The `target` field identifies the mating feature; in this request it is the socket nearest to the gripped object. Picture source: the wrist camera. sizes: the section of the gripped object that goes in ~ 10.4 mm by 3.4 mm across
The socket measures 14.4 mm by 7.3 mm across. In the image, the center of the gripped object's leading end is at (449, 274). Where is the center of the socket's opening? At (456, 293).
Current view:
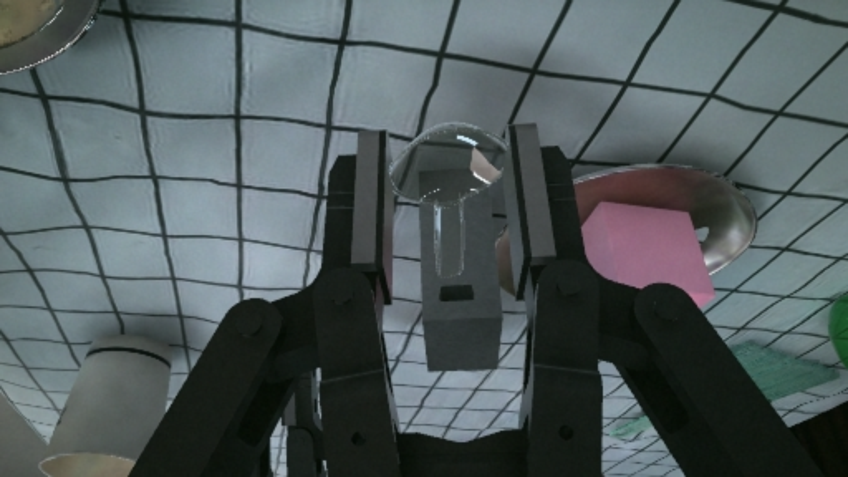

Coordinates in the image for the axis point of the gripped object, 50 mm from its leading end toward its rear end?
(448, 234)

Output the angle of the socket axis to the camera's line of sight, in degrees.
29 degrees

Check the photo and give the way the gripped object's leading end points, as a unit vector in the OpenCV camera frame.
[0.04, 0.32, 0.95]

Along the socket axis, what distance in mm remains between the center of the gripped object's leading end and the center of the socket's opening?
5.5 mm

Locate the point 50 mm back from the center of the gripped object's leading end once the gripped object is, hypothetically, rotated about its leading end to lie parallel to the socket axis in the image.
(447, 199)

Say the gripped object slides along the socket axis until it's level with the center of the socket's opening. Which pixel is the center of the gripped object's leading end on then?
(449, 281)

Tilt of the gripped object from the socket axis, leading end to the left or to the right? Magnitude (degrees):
0 degrees

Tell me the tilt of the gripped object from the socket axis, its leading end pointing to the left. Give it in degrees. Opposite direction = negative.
0

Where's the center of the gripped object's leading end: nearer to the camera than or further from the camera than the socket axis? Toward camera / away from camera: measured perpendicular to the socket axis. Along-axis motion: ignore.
further

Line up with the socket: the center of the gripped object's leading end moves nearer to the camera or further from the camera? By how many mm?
nearer, 5.8 mm

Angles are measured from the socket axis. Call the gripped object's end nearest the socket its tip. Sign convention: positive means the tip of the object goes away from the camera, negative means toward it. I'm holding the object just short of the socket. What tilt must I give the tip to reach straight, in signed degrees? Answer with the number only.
-15

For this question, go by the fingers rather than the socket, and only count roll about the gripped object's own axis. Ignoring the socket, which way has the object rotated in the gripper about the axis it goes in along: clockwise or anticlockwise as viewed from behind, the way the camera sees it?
anticlockwise

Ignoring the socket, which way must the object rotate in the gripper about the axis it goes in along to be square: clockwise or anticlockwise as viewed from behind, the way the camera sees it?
clockwise
